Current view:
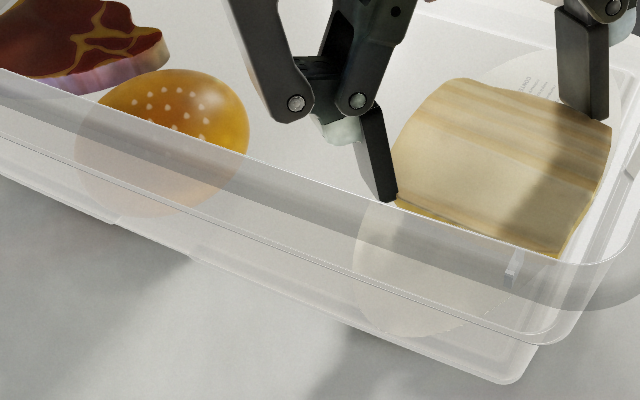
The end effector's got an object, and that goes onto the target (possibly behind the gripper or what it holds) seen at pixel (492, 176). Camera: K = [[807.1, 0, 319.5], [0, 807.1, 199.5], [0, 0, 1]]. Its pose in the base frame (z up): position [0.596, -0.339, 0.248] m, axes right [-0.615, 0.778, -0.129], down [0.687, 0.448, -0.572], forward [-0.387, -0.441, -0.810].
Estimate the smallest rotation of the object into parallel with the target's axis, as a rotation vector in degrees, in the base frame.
[0, 0, 0]
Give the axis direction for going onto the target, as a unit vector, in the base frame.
[0.00, 0.00, -1.00]
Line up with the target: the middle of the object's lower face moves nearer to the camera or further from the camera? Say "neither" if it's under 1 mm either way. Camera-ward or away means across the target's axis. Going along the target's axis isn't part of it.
further
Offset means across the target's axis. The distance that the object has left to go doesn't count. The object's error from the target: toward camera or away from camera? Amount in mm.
Toward camera, 8.2 mm.
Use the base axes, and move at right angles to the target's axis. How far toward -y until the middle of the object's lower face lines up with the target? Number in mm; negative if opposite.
4.2
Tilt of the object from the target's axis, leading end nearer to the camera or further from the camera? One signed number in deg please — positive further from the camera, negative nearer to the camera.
0
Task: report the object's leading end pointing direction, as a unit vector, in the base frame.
[0.00, 0.00, -1.00]
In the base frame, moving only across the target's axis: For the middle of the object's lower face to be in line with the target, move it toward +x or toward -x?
-x
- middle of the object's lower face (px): (494, 169)
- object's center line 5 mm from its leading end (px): (494, 160)
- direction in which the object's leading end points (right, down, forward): [0.13, 0.57, 0.81]
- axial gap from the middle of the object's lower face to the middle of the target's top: 15.0 mm
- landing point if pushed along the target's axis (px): (492, 194)
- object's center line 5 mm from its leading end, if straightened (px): (494, 160)
